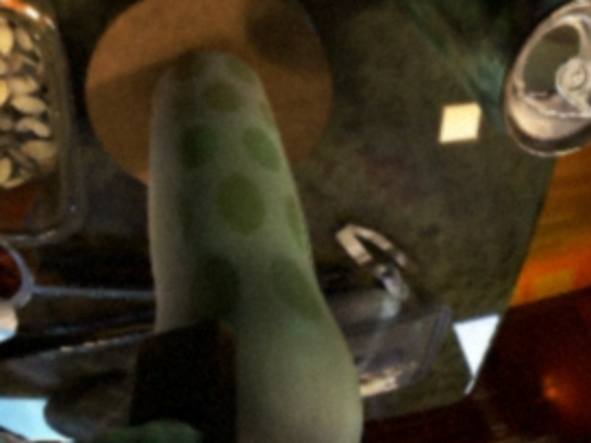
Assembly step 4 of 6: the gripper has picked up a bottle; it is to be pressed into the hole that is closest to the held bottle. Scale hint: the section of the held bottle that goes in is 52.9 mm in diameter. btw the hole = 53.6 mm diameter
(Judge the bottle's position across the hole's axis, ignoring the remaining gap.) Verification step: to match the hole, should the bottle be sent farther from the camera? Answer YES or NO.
YES
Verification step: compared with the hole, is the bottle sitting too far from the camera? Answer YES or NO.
NO
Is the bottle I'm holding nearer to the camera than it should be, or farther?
It's nearer than it should be.
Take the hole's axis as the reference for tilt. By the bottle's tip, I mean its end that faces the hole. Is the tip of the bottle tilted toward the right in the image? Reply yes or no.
no
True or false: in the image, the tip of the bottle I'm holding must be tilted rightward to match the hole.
True
